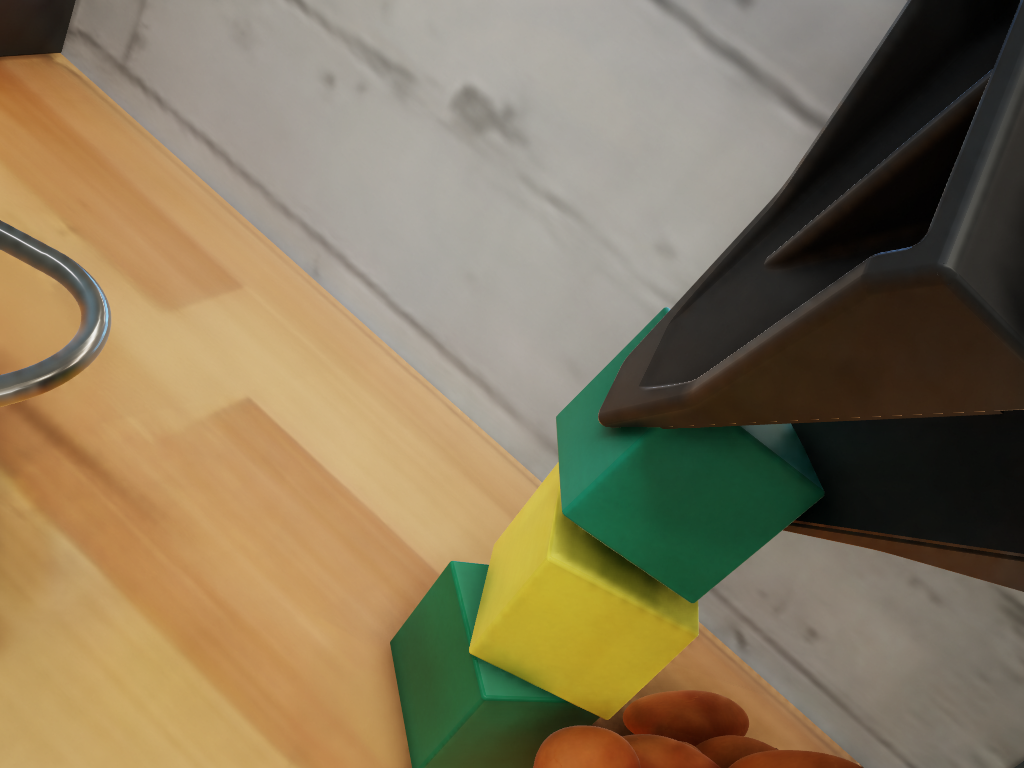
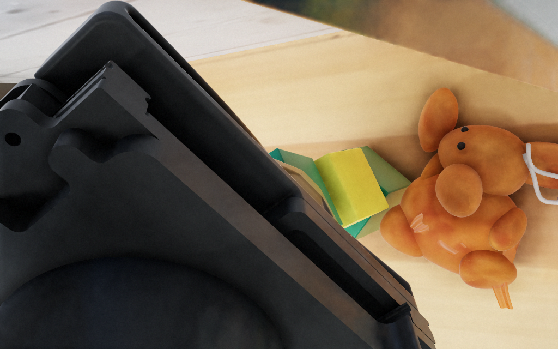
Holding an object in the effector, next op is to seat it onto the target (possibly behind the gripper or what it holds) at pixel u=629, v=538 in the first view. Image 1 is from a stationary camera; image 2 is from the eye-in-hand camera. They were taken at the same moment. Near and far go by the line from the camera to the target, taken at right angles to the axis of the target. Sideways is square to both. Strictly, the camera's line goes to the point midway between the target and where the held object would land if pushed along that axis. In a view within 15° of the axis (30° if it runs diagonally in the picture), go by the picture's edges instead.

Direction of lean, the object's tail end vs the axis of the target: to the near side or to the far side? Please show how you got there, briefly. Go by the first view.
If it were straight, the object would be seen about 55° from end-on
It's seen about 67° from end-on
Its tail end leans 67 - 55 = 12° to the far side, so its leading end points to the near side
So: Far side
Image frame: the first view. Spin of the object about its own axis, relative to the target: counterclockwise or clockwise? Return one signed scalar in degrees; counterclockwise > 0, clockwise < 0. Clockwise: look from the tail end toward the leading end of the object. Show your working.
Across its leading end, its midline runs from (556, 462) to (680, 549)
Matched to the target, that would run from (556, 459) to (680, 552)
So it's rolled about 4° counterclockwise
So: 4
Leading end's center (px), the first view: (620, 506)
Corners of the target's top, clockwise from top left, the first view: (565, 449), (699, 521), (701, 636), (547, 557)
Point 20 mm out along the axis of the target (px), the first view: (695, 464)
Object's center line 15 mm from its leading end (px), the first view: (681, 450)
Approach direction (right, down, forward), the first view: [-0.47, 0.69, 0.55]
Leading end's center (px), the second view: (297, 207)
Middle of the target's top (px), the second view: (314, 201)
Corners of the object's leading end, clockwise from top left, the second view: (255, 191), (312, 157), (344, 224), (283, 257)
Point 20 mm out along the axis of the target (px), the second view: (286, 209)
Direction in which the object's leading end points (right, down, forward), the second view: [0.48, 0.10, 0.87]
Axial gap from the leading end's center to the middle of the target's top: 4.9 mm
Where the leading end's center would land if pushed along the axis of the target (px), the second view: (304, 205)
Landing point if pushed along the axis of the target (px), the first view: (604, 524)
